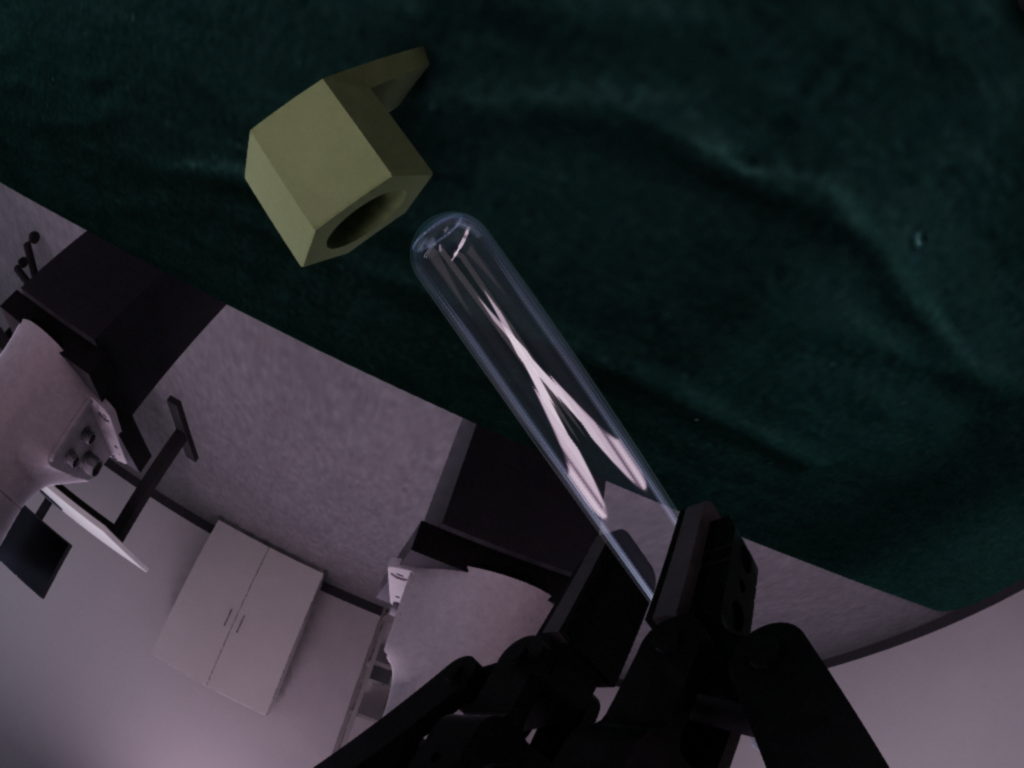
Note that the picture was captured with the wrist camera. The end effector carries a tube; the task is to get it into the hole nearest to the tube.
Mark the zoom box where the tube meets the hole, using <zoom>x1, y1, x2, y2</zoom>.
<zoom>230, 70, 630, 470</zoom>
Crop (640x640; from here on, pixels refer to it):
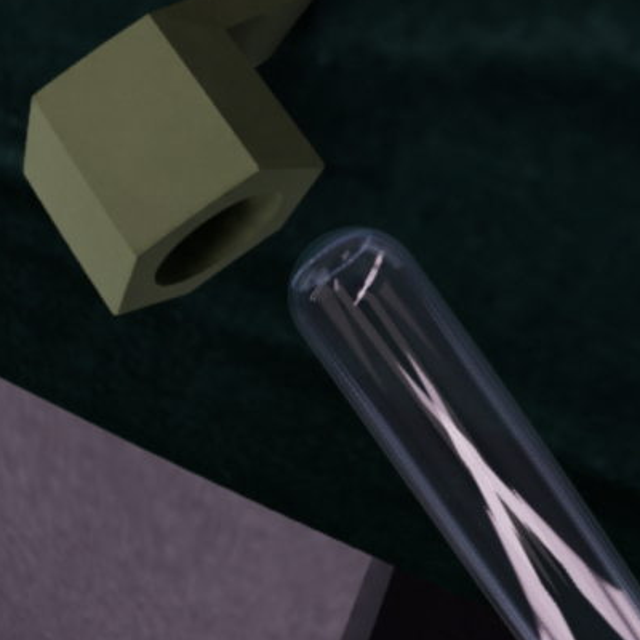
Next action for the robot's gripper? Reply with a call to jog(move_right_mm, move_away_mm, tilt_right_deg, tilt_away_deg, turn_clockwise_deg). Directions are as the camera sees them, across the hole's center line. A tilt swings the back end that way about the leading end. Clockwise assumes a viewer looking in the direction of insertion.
jog(-11.7, 7.0, 0, 5, 0)
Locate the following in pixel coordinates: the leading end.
(318, 241)
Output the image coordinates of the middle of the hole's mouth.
(218, 239)
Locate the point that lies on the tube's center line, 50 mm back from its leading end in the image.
(523, 531)
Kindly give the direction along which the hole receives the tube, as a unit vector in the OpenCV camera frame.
[-0.57, -0.81, -0.18]
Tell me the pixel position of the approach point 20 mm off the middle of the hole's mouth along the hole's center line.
(291, 344)
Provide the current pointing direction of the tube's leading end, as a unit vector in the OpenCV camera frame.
[-0.57, -0.81, -0.08]
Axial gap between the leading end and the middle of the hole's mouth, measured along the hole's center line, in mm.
10.8 mm
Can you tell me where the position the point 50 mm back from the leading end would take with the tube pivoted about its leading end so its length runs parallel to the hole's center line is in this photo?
(517, 527)
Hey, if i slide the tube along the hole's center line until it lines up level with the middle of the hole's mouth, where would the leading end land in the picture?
(276, 182)
